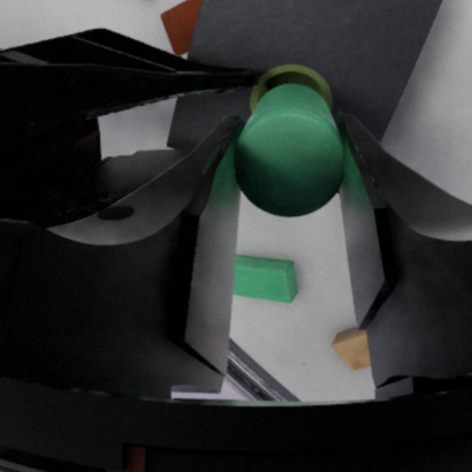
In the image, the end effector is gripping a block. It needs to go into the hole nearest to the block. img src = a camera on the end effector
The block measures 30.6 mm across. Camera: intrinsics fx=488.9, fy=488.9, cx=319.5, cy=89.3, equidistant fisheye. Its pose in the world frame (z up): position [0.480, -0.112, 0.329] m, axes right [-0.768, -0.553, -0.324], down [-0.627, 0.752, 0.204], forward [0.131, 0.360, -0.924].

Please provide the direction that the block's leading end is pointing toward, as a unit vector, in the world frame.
[0.24, 0.30, -0.93]
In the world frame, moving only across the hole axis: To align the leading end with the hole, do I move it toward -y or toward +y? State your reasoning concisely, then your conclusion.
Move to the right ≈ -0.4 mm, along [-0.76, -0.53, -0.38]
Move further from the camera ≈ 8.0 mm, along [-0.50, 0.85, -0.18]
y: -0.4 × -0.53 + 8.0 × 0.85 = 7.0 mm
Answer: +y
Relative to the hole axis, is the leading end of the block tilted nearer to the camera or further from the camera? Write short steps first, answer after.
If it were straight, the block would be seen about 28° from end-on
It's seen about 10° from end-on
Its tail end leans 28 - 10 = 18° nearer to the camera, so its leading end points further from the camera
Answer: Further
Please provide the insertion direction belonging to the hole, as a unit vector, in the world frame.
[0.41, 0.05, -0.91]
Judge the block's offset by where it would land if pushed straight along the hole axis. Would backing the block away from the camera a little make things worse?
No
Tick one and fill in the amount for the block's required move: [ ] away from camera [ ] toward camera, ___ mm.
Away from camera, 8.0 mm
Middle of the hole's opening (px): (291, 103)
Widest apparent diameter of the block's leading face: 78 px
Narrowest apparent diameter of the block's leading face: 77 px
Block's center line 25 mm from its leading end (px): (291, 135)
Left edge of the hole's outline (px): (256, 103)
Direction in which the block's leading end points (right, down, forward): [-0.05, -0.11, 0.99]
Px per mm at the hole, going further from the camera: 2.0
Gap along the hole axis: 33.7 mm
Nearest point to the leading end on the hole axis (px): (291, 140)
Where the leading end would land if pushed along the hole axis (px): (292, 87)
